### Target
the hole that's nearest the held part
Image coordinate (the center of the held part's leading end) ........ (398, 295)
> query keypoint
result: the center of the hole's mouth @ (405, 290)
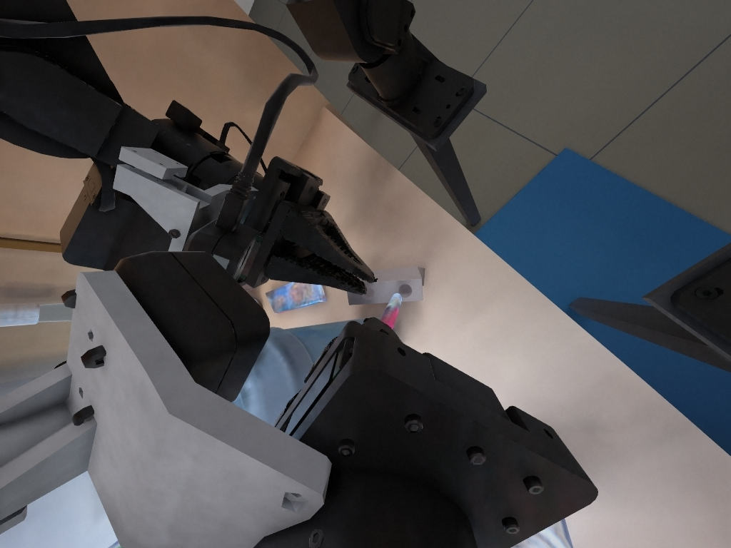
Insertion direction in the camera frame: [0.10, -0.32, 0.94]
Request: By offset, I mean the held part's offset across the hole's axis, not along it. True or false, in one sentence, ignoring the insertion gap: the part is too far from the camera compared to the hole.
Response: True, it is too far from the camera.
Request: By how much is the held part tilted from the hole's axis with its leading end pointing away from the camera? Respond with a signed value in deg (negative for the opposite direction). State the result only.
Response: 7.4
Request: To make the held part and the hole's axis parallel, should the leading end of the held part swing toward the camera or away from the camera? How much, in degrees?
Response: 7.4° toward
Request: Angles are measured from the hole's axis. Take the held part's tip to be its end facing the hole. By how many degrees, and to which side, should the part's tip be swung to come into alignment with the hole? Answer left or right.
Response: 8.3 degrees, left
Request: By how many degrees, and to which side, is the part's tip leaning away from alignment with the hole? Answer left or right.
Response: 8.3 degrees, right
